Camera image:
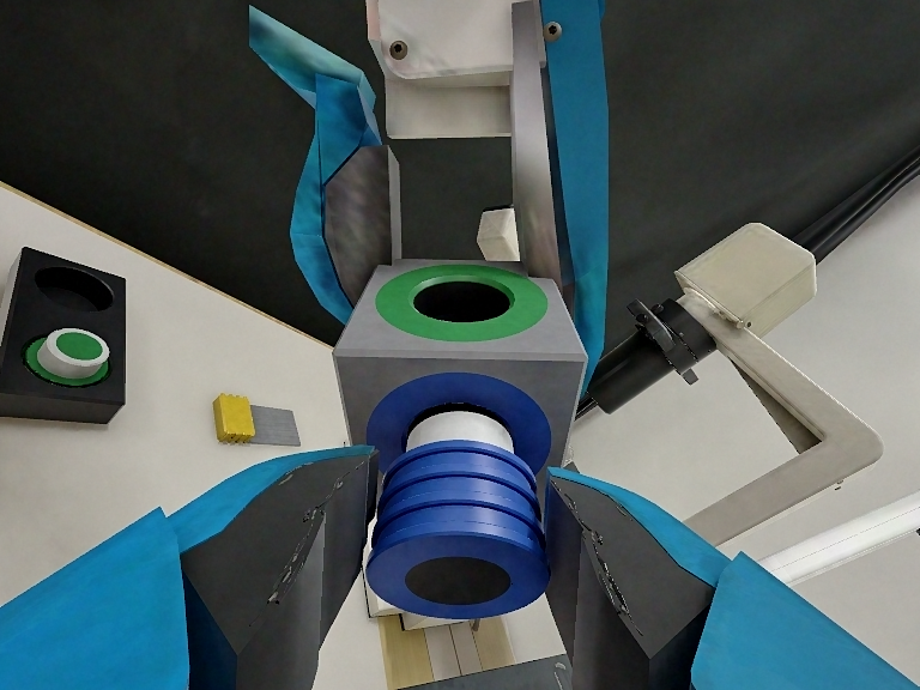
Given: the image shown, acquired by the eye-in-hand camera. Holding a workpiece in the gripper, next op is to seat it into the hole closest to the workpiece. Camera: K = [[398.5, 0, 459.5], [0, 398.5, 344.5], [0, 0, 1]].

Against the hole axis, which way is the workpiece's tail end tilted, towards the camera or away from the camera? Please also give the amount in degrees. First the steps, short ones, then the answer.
If it were straight, the workpiece would be seen about 47° from end-on
It's seen about 50° from end-on
Its tail end leans 50 - 47 = 3° away from the camera, so its leading end points towards the camera
Answer: 3° away
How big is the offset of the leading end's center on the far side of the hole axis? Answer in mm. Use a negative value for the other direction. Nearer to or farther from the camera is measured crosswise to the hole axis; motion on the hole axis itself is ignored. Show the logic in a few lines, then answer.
Leading end at (459, 446), hole at (458, 445)
Gap along the axis ≈ 2.7 mm
Pushed straight in, it lands at (460, 439)
Its miss has a component of 5.8 px towards the camera
Scale that way ≈ 2.24 px/mm
Offset = 5.8 / 2.24 = 2.6 mm
Answer: -2.6
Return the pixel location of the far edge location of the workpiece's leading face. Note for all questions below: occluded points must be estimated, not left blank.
(459, 478)
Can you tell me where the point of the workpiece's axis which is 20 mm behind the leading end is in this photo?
(459, 506)
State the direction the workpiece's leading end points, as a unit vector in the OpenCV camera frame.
[0.01, -0.59, 0.81]
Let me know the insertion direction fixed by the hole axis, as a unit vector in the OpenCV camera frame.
[0.02, -0.55, 0.84]
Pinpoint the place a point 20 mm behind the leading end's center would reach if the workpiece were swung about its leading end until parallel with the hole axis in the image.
(458, 503)
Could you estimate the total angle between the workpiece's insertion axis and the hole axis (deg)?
3
